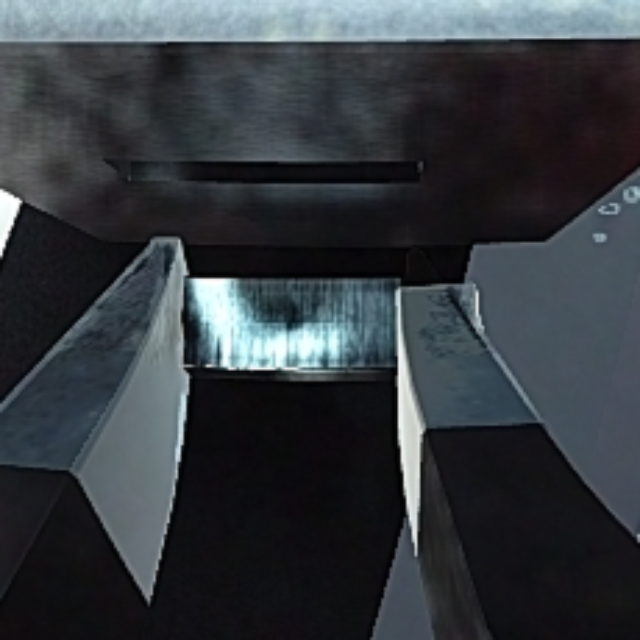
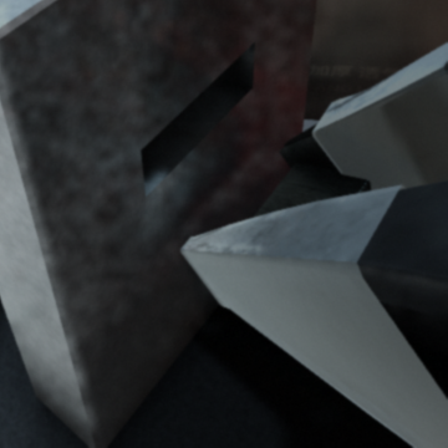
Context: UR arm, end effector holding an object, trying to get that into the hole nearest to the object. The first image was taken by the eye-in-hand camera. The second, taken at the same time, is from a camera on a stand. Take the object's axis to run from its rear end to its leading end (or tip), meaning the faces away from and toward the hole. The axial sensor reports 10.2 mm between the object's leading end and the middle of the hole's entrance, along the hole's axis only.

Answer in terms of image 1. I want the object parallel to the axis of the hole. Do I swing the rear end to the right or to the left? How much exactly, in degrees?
right, 1 degree
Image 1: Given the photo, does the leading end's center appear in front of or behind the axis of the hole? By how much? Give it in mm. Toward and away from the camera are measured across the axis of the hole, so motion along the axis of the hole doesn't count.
behind, 20.9 mm
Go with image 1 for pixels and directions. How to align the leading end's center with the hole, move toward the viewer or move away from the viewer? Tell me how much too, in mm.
toward, 20.9 mm
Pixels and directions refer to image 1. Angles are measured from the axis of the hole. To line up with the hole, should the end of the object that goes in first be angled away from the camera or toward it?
toward
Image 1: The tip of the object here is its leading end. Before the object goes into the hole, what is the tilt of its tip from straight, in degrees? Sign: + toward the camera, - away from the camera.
-13°
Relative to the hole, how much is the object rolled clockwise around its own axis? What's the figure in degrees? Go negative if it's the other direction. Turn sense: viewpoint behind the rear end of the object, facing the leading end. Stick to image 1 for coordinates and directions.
-1
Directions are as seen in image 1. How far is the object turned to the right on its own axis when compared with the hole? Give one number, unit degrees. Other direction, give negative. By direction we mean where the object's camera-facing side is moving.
-1
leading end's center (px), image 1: (286, 282)
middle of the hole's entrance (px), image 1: (264, 173)
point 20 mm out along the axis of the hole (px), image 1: (260, 356)
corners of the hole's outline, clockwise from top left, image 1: (102, 159), (423, 161), (419, 182), (129, 180)
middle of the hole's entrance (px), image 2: (202, 116)
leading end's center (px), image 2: (258, 224)
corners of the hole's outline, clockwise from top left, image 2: (140, 150), (254, 41), (252, 88), (145, 197)
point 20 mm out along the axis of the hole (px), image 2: (330, 161)
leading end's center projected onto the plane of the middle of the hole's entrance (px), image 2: (205, 200)
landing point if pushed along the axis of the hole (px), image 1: (287, 207)
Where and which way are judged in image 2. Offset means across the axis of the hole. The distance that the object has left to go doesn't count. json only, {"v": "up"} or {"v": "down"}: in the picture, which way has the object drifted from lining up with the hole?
{"v": "down"}
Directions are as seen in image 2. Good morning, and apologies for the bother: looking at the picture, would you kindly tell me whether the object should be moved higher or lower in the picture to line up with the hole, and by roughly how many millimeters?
Higher, by 13.9 mm
